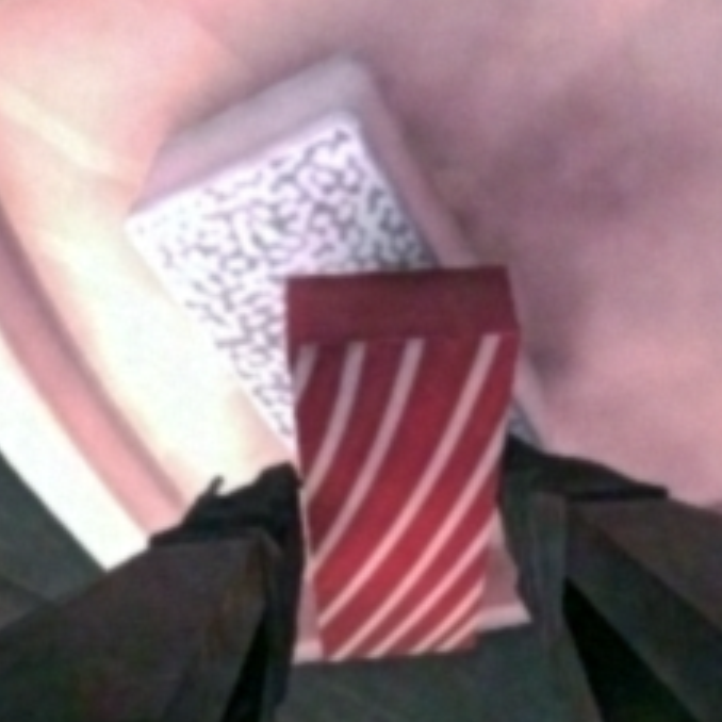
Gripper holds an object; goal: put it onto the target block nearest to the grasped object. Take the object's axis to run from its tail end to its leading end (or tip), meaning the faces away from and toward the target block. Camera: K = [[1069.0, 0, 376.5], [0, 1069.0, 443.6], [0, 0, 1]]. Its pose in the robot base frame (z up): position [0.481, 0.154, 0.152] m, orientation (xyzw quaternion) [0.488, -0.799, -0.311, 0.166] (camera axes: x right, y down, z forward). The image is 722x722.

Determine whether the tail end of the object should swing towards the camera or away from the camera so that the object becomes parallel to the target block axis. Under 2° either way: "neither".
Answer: Towards

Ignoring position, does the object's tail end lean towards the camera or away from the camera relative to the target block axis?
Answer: Away

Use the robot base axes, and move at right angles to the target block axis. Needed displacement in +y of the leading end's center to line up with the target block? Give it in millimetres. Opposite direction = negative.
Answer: 3.1

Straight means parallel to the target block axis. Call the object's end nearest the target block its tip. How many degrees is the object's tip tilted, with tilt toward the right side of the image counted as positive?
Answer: -6°

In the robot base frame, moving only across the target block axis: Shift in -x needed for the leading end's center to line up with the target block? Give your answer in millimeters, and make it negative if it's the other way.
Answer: -6.7

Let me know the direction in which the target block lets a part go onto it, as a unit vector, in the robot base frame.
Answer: [0.00, 0.00, -1.00]

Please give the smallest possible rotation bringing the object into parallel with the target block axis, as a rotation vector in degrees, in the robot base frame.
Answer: [1, 14, 0]

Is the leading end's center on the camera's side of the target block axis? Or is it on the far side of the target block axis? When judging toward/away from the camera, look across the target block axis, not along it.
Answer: Far side

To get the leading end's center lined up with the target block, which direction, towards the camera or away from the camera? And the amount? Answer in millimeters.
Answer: Towards, 4.2 mm

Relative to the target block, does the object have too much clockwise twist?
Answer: Yes.

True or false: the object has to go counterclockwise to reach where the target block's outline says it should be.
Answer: True.

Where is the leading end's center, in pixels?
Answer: (394, 462)

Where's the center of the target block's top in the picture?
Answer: (357, 370)

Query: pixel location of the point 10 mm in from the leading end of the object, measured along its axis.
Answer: (399, 523)

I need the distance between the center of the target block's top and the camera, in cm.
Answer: 15.8 cm

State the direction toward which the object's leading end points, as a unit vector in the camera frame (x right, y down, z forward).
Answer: [-0.06, -0.81, 0.59]

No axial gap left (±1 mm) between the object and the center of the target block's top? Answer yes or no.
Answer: No

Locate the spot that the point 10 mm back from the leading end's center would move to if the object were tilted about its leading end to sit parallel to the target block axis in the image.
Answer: (392, 513)

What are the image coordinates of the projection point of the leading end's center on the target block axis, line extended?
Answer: (352, 437)

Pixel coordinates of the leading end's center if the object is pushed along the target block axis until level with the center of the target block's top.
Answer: (396, 395)
